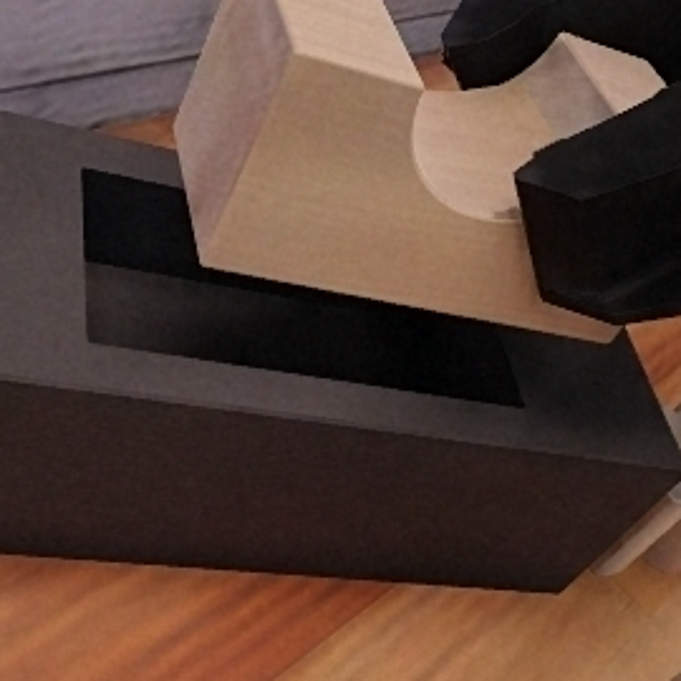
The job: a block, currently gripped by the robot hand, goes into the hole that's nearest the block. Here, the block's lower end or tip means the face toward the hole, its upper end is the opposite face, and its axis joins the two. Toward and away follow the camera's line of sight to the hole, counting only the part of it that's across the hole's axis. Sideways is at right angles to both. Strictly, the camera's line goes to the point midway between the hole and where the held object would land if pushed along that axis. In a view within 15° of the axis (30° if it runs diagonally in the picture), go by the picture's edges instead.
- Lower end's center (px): (394, 238)
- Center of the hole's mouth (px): (306, 289)
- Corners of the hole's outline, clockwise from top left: (81, 166), (470, 250), (525, 409), (86, 342)
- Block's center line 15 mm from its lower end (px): (444, 150)
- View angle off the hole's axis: 50.9 deg
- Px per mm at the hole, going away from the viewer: 4.4
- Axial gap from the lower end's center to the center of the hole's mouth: 13.7 mm
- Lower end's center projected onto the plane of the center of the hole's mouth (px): (352, 305)
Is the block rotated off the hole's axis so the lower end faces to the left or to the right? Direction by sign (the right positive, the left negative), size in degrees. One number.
2.0
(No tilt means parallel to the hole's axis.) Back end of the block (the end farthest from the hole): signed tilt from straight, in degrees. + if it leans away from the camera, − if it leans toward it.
4.7°
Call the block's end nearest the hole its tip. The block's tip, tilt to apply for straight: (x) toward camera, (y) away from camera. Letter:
y
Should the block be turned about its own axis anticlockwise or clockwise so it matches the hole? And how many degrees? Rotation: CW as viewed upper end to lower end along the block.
0.6 deg clockwise
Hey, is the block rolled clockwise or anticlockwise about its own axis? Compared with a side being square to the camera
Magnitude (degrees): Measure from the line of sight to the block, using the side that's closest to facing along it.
31.8 deg anticlockwise
